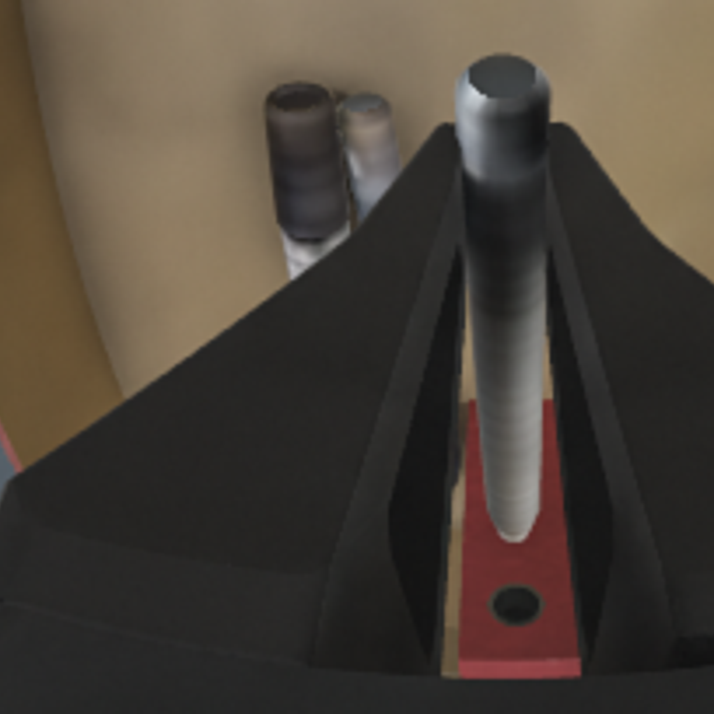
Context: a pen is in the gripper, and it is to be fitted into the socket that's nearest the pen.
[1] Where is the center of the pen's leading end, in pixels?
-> [514, 531]
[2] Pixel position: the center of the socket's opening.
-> [516, 604]
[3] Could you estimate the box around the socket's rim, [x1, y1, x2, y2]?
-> [493, 587, 539, 622]
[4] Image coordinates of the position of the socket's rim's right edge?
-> [539, 603]
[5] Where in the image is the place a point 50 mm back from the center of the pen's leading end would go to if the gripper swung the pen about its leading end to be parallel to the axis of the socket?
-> [508, 395]
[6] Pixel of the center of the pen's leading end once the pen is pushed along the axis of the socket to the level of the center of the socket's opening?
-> [517, 597]
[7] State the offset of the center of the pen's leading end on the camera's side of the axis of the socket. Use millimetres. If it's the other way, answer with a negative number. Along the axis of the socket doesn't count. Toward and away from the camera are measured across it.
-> -2.2
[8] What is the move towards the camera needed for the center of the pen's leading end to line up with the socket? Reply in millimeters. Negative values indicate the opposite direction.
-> 2.2
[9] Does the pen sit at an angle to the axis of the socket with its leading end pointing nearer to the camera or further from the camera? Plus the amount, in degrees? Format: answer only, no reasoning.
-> further, 13°
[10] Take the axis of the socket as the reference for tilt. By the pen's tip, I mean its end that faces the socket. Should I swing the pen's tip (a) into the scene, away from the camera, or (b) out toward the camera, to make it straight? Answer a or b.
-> b
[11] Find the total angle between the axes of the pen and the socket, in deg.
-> 13°
